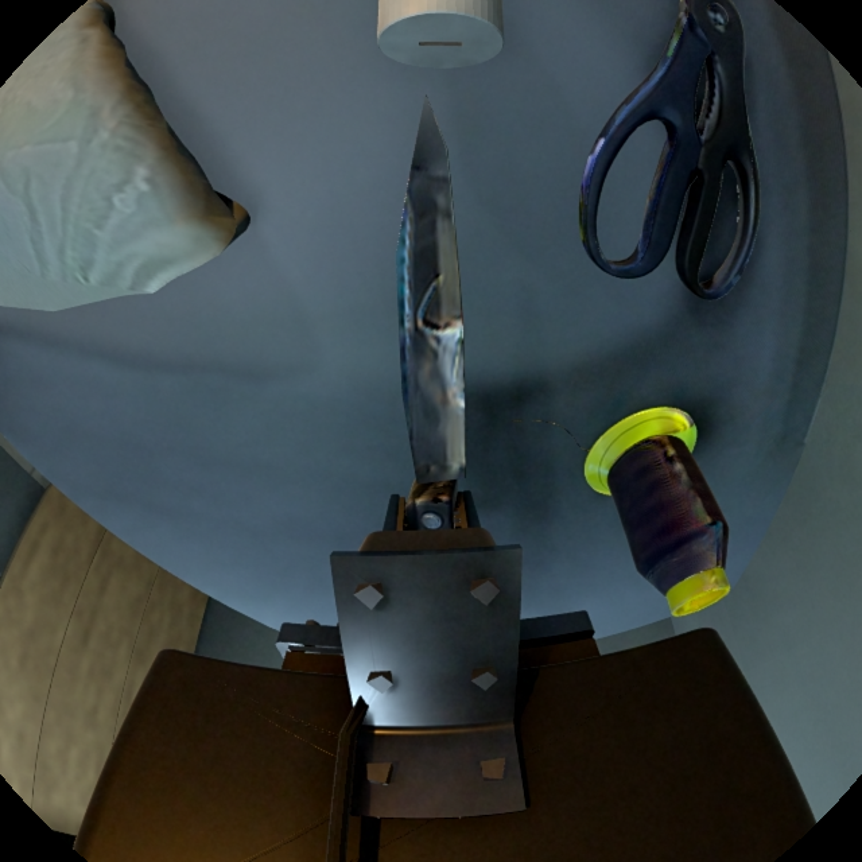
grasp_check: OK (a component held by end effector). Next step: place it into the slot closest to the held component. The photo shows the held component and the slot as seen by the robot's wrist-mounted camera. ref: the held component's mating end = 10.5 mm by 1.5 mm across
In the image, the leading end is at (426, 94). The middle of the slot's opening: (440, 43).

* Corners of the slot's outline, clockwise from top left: (418, 42), (462, 42), (462, 46), (419, 45)
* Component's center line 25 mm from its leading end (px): (430, 180)
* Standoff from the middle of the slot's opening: 16 mm
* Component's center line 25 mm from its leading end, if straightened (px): (425, 179)
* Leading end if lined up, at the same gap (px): (441, 91)
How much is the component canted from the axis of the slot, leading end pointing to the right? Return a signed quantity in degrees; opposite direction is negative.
-2.5
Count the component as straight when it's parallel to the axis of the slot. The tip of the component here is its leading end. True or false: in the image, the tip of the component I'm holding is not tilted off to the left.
False
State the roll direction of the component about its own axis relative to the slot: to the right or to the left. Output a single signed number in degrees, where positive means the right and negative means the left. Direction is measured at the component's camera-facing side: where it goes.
-9.5
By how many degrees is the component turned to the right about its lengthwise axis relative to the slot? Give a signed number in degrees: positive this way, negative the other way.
-9.5
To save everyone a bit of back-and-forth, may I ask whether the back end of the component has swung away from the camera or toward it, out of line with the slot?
Away
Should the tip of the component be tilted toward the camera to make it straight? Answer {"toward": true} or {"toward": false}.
{"toward": false}
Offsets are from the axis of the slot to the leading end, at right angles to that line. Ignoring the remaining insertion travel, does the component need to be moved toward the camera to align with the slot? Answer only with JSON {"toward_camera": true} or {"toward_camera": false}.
{"toward_camera": true}
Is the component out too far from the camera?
Yes
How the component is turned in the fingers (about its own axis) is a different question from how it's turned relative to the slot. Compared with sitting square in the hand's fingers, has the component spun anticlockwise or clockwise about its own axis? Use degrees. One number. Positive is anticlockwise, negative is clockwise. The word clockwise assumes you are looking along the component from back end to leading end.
11.1
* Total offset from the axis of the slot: 4 mm
